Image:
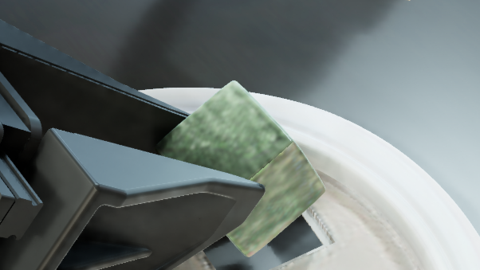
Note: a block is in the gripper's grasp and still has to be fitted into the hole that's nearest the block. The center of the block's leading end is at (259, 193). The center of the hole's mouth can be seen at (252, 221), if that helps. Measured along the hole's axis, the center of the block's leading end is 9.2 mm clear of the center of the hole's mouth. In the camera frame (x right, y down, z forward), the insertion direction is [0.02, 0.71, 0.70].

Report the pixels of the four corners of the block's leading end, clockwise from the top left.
(192, 194), (269, 129), (330, 191), (249, 261)
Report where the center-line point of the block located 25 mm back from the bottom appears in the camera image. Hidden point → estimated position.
(227, 151)
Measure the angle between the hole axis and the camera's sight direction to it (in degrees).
39 deg
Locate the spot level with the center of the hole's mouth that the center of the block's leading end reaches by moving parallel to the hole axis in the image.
(260, 213)
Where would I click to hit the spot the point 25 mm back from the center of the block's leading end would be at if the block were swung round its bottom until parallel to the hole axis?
(257, 132)
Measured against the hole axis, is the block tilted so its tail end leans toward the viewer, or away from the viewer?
Toward
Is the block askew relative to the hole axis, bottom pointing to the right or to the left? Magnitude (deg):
Right, 19 deg
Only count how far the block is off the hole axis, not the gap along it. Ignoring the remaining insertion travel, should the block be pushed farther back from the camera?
No.
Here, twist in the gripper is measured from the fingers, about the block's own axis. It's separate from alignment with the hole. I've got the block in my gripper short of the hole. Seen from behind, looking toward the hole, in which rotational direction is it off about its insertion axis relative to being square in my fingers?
Clockwise
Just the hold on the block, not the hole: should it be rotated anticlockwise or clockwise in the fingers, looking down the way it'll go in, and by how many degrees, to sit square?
Anticlockwise, 2°
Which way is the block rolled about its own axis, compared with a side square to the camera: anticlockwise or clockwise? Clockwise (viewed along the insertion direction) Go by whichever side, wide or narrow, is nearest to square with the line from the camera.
Anticlockwise
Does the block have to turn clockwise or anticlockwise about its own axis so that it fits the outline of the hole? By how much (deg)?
Clockwise, 4 deg
